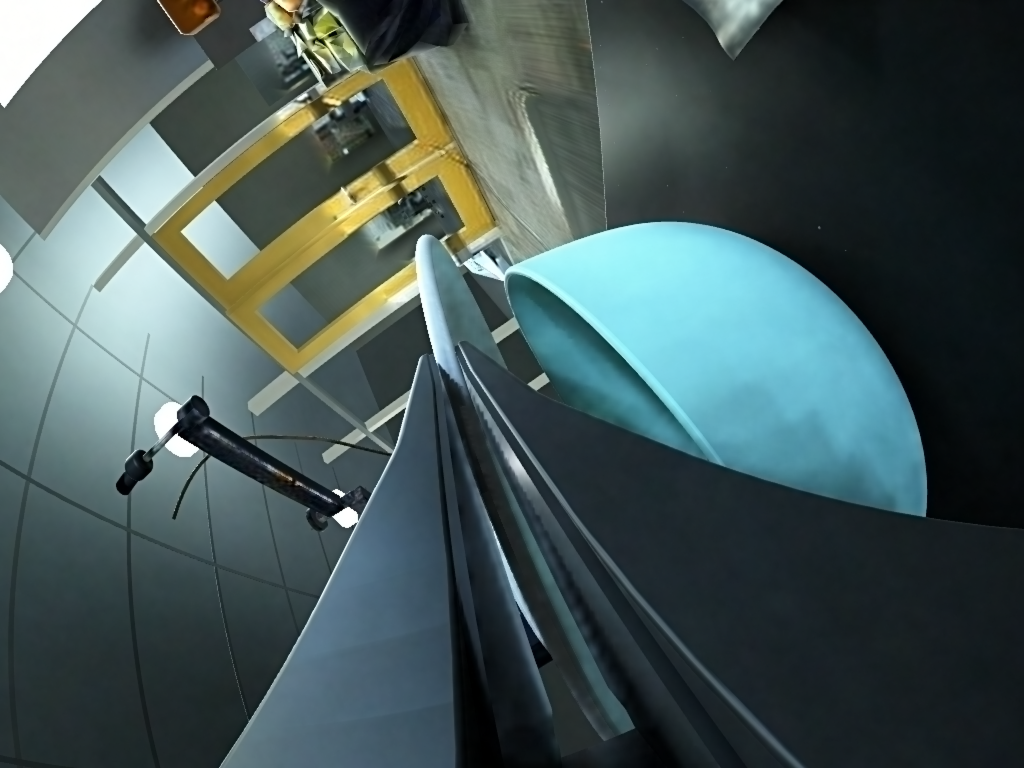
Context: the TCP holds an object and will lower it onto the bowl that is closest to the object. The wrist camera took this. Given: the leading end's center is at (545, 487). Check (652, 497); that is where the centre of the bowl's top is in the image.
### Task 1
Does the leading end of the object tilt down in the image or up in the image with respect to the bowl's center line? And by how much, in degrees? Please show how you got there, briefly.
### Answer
Leading end at (545, 487)
10 mm back along its center line: (519, 497)
If it were straight, that would be at (522, 503)
The difference has a component of 6.2 px up in the image
At about 2.73 px/mm, that's 6.2 / 2.73 = 2.3 mm
Its rear end leans asin(2.3 / 10) = 13° that way, so its leading end points down in the image
=> down, 13 deg

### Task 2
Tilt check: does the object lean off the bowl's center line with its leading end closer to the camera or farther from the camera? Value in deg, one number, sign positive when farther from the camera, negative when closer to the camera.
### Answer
0

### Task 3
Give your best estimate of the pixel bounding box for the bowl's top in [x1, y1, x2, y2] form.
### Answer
[502, 268, 829, 704]

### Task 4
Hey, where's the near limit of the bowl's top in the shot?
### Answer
(734, 489)

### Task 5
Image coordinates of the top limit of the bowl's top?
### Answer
(507, 302)

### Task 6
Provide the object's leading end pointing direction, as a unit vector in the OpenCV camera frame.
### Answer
[0.92, -0.38, -0.05]

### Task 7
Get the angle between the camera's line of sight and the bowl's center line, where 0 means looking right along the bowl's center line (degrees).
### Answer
83 deg

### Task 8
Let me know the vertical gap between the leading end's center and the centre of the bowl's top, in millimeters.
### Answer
27.6 mm

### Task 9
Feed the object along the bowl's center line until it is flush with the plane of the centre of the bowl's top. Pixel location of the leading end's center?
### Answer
(607, 443)

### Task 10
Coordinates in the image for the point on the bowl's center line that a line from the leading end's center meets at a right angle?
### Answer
(584, 546)
